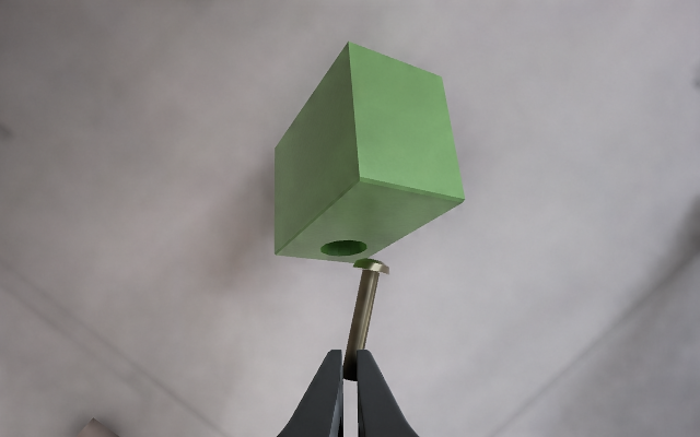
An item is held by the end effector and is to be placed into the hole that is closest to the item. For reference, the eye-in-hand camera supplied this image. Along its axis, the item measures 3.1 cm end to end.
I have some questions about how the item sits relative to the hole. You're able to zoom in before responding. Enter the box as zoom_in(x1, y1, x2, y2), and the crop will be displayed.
zoom_in(310, 200, 520, 410)
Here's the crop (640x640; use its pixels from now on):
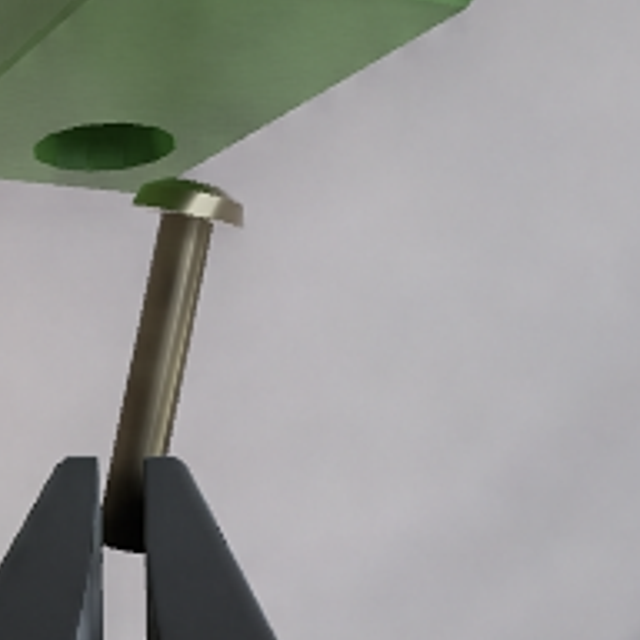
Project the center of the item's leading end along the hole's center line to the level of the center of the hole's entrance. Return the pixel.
(189, 132)
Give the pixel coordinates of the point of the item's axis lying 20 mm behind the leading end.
(148, 413)
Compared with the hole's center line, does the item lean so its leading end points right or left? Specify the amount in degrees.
16.1 degrees right
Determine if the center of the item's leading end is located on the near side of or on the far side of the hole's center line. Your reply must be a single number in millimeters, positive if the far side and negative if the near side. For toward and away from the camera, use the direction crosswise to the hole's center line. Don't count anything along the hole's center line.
-2.6
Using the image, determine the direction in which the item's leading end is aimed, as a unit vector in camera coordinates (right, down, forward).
[0.21, -0.96, 0.17]
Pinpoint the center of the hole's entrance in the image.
(104, 148)
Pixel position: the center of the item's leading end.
(194, 184)
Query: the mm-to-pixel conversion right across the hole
10.9
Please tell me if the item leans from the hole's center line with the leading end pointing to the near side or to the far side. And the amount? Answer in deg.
12.7 degrees to the near side
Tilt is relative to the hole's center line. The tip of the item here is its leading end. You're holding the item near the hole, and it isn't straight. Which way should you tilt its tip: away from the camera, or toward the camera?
away
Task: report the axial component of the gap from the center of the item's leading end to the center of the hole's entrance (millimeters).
4.8
